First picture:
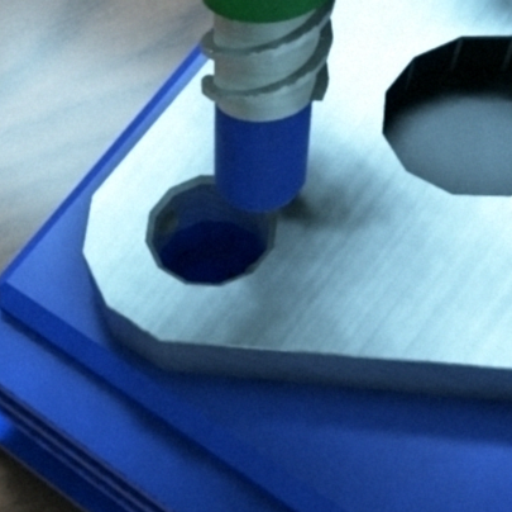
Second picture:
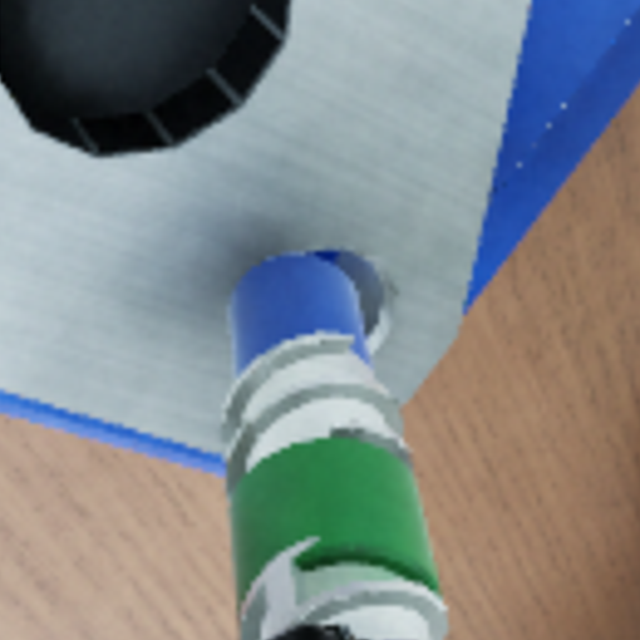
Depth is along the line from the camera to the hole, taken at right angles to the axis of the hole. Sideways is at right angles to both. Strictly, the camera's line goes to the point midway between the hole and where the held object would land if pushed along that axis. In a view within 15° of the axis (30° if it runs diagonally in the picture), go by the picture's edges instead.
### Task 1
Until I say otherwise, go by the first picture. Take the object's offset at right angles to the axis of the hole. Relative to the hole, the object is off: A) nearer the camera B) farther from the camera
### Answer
B
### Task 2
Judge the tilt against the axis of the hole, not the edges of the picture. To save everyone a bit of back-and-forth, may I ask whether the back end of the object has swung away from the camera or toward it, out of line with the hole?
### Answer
Away
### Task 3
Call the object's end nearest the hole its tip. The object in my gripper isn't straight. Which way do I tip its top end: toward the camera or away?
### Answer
Toward the camera.
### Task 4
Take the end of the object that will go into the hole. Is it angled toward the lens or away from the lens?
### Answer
Toward the lens
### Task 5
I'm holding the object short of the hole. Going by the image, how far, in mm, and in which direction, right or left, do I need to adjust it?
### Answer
8.5 mm, left
